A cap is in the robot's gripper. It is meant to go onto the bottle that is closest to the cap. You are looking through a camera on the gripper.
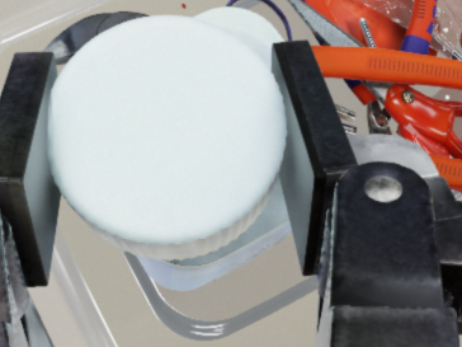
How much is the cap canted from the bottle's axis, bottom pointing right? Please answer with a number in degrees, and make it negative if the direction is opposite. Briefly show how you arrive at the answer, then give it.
Bottom at (170, 154)
20 mm back along its center line: (163, 122)
If it were straight, that would be at (171, 120)
The difference has a component of 7.9 px left
At about 6.23 px/mm, that's 7.9 / 6.23 = 1.3 mm
Its upper end leans asin(1.3 / 20) = 4° that way, so its bottom points right
Answer: 4
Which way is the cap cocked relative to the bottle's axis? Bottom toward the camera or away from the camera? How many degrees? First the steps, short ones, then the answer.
If it were straight, the cap would be seen about 16° from end-on
It's seen about 15° from end-on
Its upper end leans 16 - 15 = 1° toward the camera, so its bottom points away from the camera
Answer: away, 1°
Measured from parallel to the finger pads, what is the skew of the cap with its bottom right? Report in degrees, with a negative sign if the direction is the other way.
2
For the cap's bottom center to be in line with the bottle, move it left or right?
right
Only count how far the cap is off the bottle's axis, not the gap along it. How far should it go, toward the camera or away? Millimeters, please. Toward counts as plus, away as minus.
-18.1 mm
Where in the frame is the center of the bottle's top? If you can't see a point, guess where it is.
(220, 86)
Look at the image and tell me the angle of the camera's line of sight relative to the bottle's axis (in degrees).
22°
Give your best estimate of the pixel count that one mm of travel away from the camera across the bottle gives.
4.4
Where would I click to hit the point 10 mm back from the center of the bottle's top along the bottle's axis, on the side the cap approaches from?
(224, 67)
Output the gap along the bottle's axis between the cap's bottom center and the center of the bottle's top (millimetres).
7.0 mm
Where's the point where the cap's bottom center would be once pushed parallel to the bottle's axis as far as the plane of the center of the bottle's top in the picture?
(169, 164)
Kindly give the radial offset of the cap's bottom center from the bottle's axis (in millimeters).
19.8 mm
